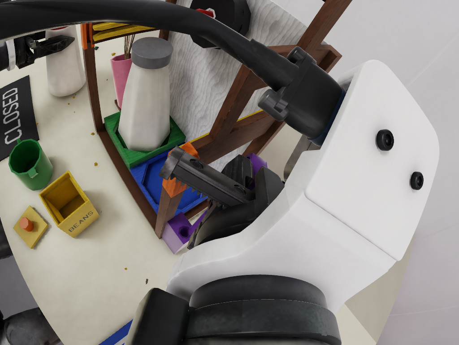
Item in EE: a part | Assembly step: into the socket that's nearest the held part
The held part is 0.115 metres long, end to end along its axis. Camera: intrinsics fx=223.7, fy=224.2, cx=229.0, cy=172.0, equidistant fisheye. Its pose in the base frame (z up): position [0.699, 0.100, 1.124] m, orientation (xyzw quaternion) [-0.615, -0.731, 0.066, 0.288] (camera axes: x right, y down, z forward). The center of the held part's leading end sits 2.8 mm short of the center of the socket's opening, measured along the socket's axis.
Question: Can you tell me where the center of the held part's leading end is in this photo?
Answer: [191, 232]
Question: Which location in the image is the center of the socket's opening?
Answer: [185, 231]
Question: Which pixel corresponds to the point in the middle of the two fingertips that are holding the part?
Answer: [248, 168]
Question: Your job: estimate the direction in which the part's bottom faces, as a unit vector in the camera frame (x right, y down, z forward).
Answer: [-0.51, 0.61, 0.60]
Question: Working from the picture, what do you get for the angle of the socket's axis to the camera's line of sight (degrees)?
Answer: 16°
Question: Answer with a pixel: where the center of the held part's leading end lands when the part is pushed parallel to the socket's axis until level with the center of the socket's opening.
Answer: [191, 233]
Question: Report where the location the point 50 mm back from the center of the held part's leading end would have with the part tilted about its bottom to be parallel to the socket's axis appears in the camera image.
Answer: [202, 220]
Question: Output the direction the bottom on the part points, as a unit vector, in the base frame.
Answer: [0.26, -0.18, -0.95]
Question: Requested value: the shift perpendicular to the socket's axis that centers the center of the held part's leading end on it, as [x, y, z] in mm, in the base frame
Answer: [-0.8, -6.4, 0.0]
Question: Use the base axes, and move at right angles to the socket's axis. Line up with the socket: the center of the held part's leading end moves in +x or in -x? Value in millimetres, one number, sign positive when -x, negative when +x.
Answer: 0.8
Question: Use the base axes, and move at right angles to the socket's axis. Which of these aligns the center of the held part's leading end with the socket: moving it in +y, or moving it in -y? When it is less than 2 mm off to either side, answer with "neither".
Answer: -y
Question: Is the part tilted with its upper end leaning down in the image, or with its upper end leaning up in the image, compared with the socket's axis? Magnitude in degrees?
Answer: Up, 14°
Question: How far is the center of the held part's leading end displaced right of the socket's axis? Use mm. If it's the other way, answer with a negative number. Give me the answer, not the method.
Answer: 6.3
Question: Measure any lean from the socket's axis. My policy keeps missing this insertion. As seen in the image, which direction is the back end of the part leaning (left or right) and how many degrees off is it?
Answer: Right, 12 degrees
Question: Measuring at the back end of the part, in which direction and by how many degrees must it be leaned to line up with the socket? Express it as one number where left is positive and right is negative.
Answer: +12°
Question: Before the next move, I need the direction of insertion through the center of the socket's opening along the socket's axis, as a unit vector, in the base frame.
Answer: [0.00, 0.00, -1.00]
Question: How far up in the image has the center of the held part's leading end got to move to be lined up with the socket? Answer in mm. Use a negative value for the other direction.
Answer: 1.3
